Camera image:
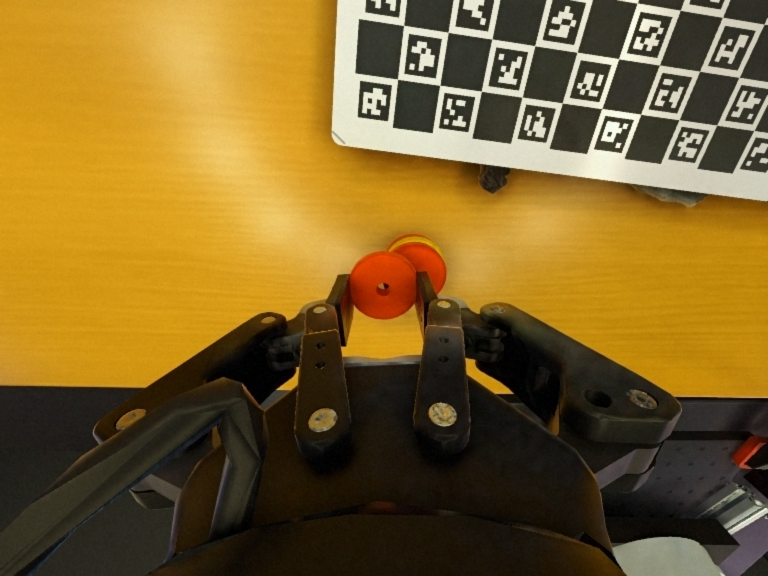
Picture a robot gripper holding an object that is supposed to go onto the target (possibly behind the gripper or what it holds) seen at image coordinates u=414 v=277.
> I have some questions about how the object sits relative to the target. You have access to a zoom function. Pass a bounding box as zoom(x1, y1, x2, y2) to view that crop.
zoom(230, 140, 450, 360)
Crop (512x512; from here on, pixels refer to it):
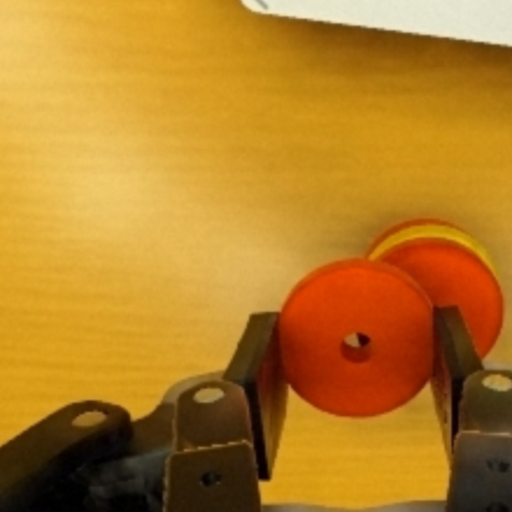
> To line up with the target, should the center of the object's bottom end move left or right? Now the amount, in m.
Right, 0.018 m
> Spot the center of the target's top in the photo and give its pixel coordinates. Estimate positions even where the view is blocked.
(429, 318)
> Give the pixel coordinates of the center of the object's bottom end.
(357, 332)
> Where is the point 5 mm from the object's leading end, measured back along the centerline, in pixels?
(357, 341)
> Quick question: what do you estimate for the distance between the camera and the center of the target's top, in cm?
16.8 cm
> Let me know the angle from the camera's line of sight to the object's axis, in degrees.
24°
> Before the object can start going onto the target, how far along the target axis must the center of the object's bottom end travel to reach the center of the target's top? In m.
0.008 m
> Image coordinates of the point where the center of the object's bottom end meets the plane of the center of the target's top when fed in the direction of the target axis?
(357, 319)
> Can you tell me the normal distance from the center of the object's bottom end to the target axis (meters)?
0.018 m
